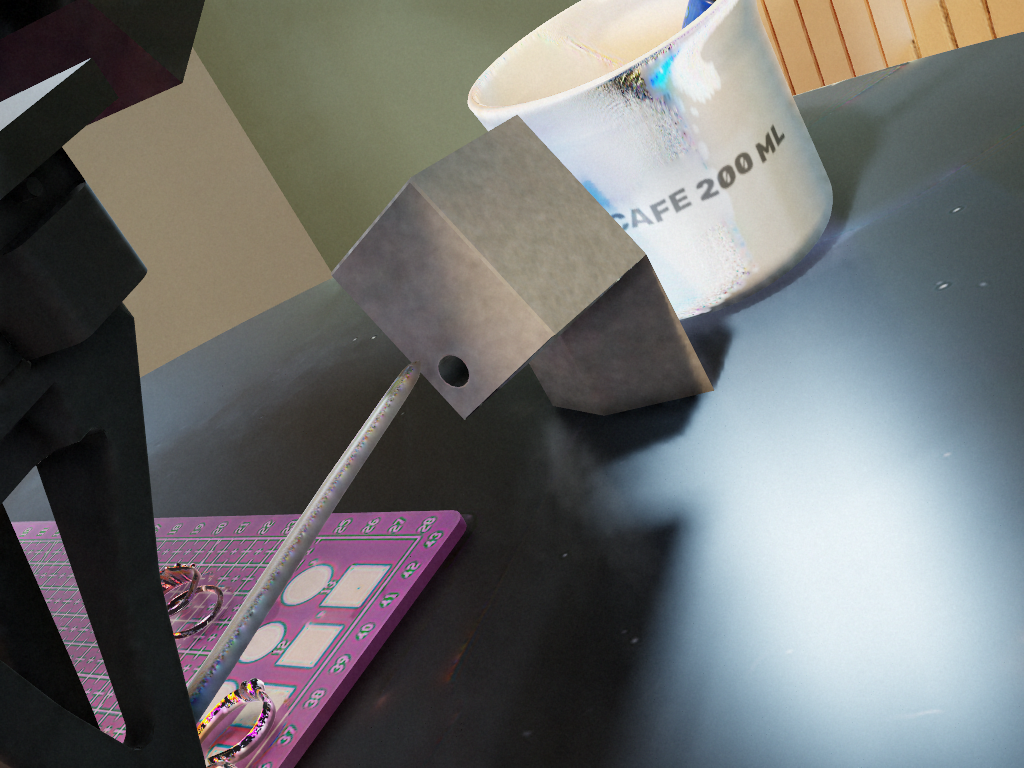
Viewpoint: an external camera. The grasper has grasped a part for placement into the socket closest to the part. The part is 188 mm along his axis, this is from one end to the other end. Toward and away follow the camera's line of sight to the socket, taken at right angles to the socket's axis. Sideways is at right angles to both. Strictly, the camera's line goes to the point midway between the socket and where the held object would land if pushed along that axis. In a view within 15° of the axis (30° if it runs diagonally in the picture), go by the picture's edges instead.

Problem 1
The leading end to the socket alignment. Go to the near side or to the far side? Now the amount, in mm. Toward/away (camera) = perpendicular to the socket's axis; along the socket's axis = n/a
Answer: near side, 1.6 mm
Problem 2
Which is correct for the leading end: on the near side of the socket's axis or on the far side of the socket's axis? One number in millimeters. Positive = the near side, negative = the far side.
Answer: -1.6
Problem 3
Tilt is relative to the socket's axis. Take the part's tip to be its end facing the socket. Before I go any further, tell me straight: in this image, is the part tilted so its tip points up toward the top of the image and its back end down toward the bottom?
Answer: Yes
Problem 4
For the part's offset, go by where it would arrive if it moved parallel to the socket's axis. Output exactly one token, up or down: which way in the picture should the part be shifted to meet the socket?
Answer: down
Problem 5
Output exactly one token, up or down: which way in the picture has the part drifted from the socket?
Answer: up
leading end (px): (419, 361)
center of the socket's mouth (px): (453, 371)
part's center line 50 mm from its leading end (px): (304, 526)
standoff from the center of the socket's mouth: 4.8 mm
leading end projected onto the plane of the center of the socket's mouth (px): (431, 352)
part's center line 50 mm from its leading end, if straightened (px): (275, 474)
